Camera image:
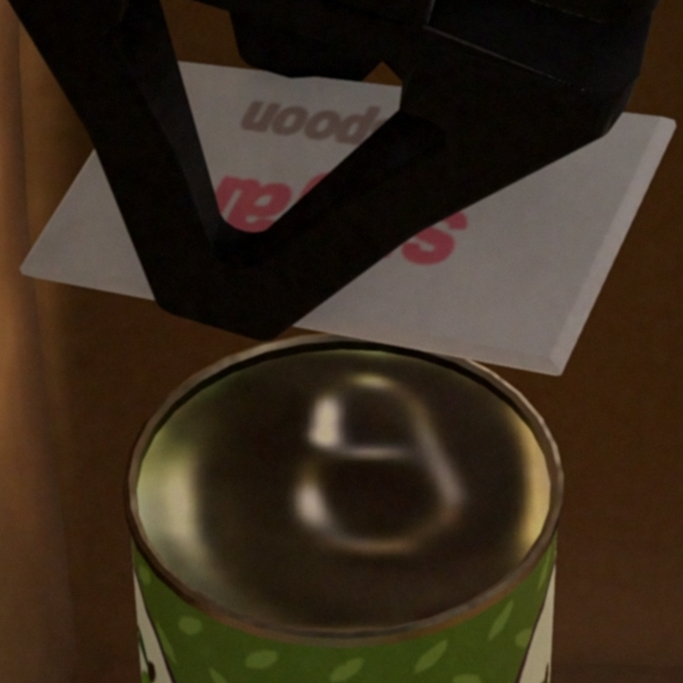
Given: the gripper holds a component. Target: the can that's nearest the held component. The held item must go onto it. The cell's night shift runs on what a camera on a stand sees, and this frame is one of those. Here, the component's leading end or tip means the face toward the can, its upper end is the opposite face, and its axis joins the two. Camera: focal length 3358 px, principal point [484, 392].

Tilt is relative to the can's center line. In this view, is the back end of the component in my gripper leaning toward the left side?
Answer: Yes
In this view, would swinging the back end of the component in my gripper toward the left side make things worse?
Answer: Yes
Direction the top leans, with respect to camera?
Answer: Toward the camera.
